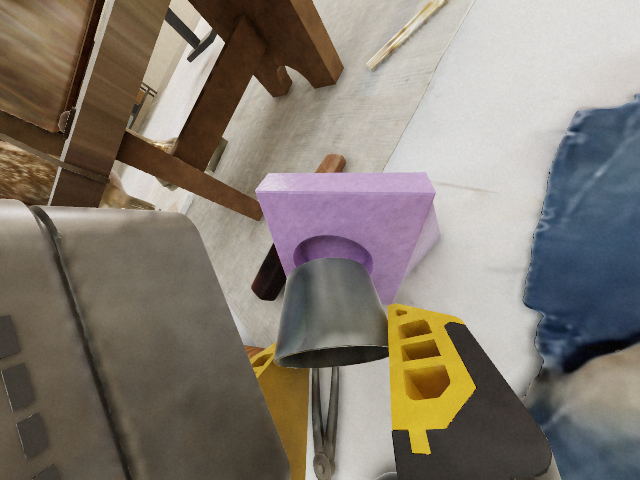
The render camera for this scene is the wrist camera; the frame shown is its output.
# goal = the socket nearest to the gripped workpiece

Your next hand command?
Swing the gripped workpiece's rear end 13.8 degrees left and 3.9 degrees closer to the camera, pivoting on its leading end. Move the gripped workpiece 1.4 mm right and 7.3 mm farther from the camera. Then slide it straight in.
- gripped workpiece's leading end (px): (327,278)
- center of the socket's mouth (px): (332,264)
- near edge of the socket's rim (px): (336,235)
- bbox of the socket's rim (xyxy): [293, 235, 373, 286]
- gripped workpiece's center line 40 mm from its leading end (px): (335,350)
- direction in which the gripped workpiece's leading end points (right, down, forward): [-0.07, -0.76, 0.64]
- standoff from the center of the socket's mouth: 17.5 mm
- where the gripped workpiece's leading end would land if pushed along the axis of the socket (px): (331,257)
